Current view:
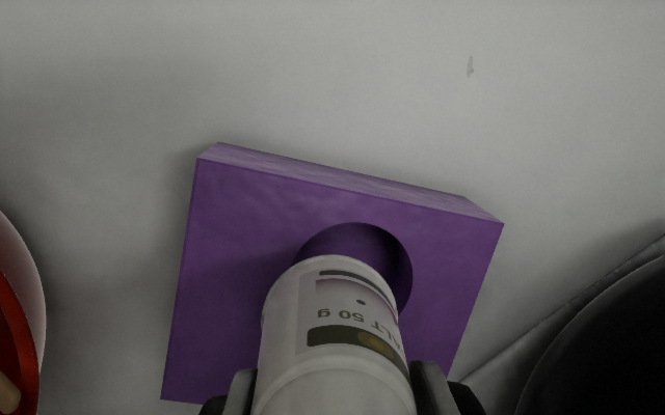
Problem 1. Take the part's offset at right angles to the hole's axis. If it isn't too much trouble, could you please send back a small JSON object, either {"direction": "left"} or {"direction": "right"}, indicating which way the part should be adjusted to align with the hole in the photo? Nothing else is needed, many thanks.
{"direction": "right"}
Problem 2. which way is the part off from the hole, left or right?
left
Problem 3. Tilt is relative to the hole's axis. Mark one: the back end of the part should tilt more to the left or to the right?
right
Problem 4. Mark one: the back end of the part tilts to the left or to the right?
left
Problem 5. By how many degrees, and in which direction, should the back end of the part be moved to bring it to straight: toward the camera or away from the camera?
6°, away from the camera
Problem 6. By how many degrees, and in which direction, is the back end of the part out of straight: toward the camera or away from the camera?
6°, toward the camera
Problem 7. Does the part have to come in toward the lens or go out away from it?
in
